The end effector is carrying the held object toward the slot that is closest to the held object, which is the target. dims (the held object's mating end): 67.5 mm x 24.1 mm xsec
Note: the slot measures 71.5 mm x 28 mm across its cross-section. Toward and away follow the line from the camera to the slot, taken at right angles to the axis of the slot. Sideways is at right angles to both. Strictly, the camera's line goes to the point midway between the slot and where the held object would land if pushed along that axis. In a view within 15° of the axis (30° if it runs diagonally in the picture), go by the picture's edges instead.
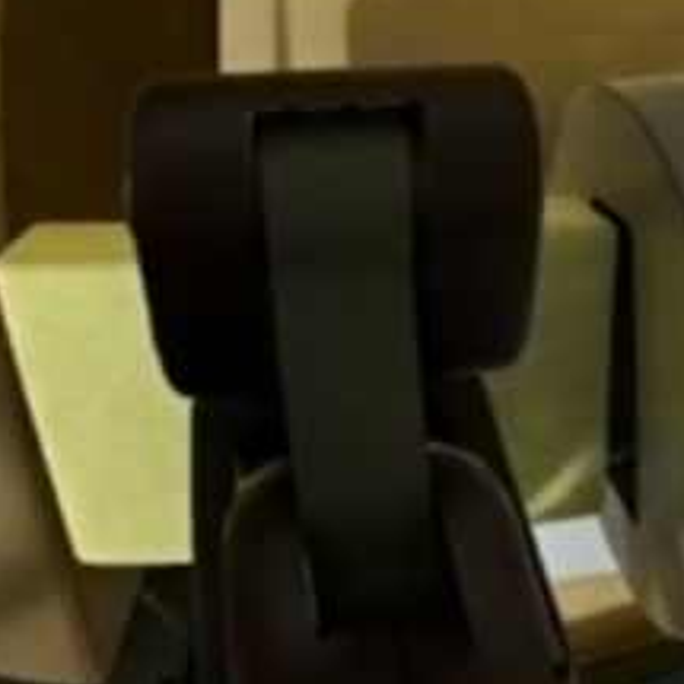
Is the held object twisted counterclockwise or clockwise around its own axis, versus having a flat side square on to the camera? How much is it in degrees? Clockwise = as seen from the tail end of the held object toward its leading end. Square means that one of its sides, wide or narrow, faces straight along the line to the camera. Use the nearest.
29° clockwise

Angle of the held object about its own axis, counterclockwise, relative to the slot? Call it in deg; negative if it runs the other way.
-1

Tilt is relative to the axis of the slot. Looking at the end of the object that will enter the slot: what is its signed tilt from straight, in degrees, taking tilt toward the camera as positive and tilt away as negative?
-7°

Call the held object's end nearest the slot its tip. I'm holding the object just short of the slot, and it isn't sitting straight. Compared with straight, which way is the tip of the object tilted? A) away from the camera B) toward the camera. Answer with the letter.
A

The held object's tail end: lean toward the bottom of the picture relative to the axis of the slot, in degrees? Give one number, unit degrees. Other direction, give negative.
-1

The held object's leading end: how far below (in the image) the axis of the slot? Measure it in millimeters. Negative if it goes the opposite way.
-2.1

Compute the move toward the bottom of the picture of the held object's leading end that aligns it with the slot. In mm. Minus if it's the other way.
+2.1

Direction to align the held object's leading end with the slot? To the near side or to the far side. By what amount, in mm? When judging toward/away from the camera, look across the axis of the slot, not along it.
Unclear from this view: somewhere between 0.0 mm and 12.0 mm to the far side. A closer look or another angle would help.

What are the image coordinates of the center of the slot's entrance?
[615, 366]

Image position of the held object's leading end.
[595, 359]

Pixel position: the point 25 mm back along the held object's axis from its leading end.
[479, 376]

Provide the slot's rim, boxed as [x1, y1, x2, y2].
[589, 191, 638, 532]

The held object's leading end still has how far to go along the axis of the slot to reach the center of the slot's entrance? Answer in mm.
4.8 mm

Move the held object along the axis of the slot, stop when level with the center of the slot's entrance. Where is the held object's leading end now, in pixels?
[617, 355]

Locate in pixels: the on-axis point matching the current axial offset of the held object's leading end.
[594, 370]
